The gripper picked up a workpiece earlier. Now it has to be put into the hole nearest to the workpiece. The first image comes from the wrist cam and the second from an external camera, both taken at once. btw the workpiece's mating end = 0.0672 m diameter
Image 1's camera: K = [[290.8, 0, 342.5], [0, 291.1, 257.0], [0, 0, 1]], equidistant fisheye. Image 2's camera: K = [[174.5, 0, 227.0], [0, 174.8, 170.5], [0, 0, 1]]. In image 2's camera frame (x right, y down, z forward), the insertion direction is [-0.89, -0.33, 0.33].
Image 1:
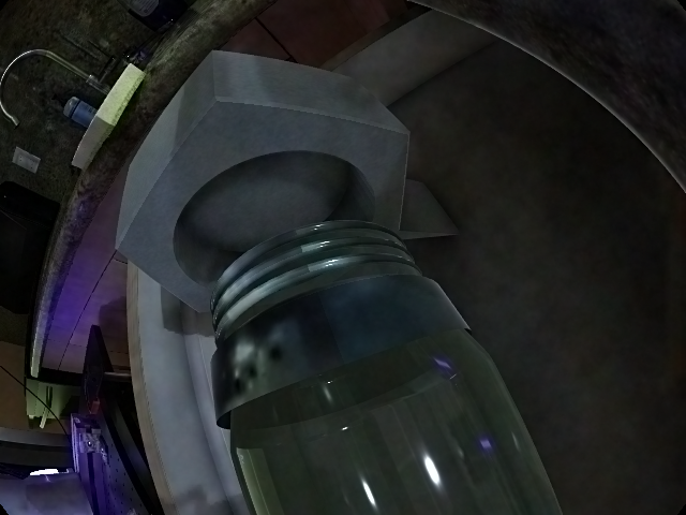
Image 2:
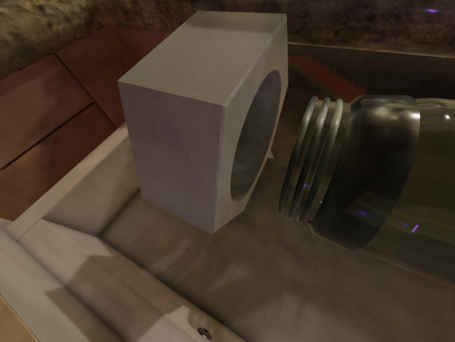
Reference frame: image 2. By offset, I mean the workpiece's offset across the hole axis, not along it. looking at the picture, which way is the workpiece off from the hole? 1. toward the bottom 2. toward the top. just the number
1
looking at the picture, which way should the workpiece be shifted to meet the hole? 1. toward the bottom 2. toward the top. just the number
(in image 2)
2
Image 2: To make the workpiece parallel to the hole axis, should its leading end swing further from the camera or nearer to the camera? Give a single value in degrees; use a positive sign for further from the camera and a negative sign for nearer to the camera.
-3
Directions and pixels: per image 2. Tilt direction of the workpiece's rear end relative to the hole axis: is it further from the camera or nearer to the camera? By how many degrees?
nearer, 3°
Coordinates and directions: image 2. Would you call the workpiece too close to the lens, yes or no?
No
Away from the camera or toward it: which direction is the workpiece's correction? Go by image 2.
Toward the camera.
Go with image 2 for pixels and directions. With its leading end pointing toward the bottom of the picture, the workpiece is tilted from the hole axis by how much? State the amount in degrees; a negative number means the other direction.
3
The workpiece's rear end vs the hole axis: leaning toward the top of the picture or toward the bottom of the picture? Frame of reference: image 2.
up
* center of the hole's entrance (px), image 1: [279, 239]
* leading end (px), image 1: [313, 292]
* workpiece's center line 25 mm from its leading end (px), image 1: [340, 369]
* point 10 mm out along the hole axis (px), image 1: [287, 264]
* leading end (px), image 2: [294, 158]
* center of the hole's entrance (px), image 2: [259, 142]
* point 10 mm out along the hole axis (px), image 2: [277, 148]
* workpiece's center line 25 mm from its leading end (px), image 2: [348, 171]
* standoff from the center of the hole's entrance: 0.0197 m
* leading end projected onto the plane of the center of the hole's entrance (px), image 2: [259, 148]
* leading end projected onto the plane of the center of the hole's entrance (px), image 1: [294, 243]
